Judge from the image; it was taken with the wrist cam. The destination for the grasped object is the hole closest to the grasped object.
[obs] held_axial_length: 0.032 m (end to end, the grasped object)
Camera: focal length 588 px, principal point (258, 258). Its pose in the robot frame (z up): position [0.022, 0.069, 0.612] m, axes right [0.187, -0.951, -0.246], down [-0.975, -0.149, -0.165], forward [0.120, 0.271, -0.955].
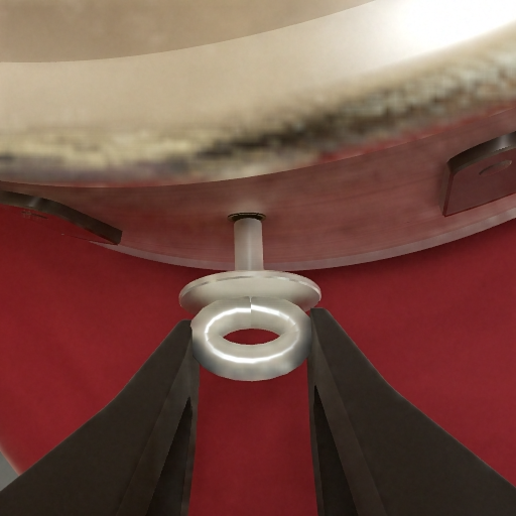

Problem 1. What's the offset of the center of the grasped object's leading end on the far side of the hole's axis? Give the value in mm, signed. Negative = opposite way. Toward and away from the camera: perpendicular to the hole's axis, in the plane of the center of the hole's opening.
0

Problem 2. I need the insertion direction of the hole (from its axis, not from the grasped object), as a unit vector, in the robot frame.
[0.98, 0.22, 0.00]

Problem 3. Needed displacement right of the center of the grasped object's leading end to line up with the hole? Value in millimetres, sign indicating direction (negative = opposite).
0

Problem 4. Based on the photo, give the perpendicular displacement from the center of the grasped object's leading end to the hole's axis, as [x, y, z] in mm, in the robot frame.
[0.0, 0.2, 0.0]

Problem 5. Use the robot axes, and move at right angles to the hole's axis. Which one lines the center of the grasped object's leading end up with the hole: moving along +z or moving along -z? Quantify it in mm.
0 mm

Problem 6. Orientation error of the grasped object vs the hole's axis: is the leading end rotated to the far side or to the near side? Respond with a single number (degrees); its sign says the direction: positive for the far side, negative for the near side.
+12.6

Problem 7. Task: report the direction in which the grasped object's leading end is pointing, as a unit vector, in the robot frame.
[0.94, 0.28, -0.21]
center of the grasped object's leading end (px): (247, 224)
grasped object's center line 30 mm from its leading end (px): (252, 371)
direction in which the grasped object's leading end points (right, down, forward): [-0.04, -0.92, 0.38]
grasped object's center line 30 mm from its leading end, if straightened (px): (251, 374)
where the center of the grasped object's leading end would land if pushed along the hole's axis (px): (247, 218)
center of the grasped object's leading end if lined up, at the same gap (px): (246, 224)
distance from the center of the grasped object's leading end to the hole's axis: 0 mm
